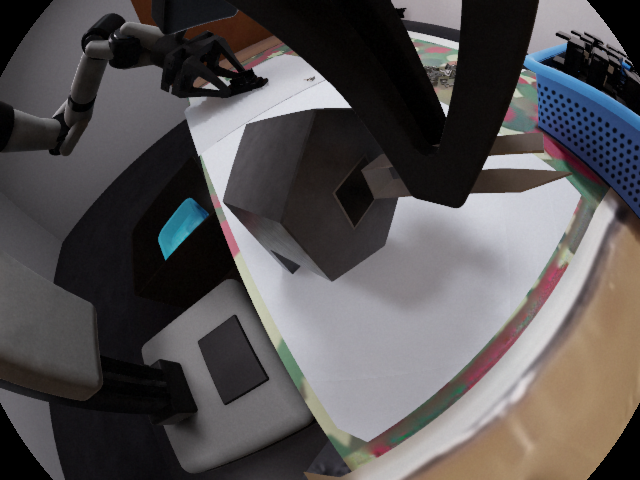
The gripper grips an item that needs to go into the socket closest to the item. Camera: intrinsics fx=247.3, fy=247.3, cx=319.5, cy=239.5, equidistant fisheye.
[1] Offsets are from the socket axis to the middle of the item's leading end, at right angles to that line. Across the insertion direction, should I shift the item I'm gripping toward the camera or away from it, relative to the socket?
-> I should shift it toward the camera.

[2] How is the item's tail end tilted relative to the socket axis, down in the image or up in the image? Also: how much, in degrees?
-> Up, 12°

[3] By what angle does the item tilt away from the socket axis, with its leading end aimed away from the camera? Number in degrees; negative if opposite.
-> +9

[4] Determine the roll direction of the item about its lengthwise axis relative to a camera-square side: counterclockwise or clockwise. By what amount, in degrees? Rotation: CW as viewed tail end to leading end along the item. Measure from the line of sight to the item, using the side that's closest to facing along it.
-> Counterclockwise, 22°

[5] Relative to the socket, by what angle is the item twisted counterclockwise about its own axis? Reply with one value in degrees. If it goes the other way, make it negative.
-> -13

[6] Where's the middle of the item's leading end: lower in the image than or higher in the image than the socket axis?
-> Higher

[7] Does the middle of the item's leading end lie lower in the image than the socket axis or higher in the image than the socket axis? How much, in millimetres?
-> Higher, 6 mm

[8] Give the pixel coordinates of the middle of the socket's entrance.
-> (359, 191)

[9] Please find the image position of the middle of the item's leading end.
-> (377, 175)

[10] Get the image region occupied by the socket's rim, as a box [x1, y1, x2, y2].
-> [334, 155, 379, 227]

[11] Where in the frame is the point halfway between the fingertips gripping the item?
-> (446, 189)

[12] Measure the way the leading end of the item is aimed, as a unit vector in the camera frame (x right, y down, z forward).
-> [-0.57, -0.07, 0.82]

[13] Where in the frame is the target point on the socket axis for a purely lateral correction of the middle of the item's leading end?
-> (366, 192)

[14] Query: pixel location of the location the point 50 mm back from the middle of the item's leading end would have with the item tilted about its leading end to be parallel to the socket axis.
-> (538, 207)

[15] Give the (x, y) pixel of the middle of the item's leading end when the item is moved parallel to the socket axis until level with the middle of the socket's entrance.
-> (371, 175)
